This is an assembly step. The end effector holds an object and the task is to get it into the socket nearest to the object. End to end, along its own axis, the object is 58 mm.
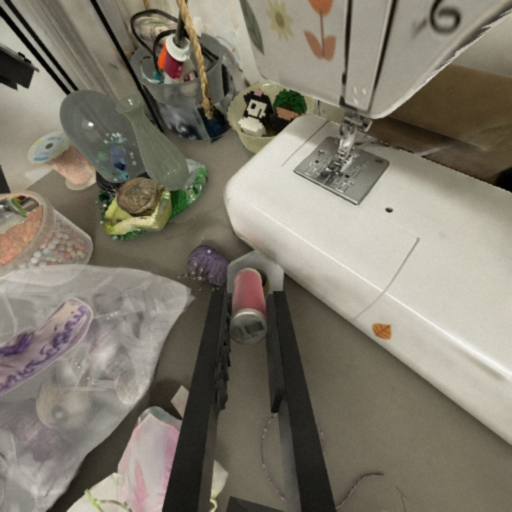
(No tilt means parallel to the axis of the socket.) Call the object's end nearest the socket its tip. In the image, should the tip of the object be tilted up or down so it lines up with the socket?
down
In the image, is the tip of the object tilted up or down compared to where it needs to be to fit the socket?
up
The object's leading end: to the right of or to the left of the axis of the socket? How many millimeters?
5.9 mm left
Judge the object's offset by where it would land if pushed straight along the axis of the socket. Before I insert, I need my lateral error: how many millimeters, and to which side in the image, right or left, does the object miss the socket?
5.9 mm, left
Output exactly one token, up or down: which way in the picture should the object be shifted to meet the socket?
down
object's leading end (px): (247, 280)
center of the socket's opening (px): (255, 284)
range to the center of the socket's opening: 17.2 cm
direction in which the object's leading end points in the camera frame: [-0.04, -0.33, 0.94]
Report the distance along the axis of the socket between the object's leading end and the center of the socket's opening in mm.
Unclear from nearly end-on: probably 2 to 20 mm. A side view would settle it.
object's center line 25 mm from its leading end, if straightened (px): (247, 287)
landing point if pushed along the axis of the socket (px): (247, 277)
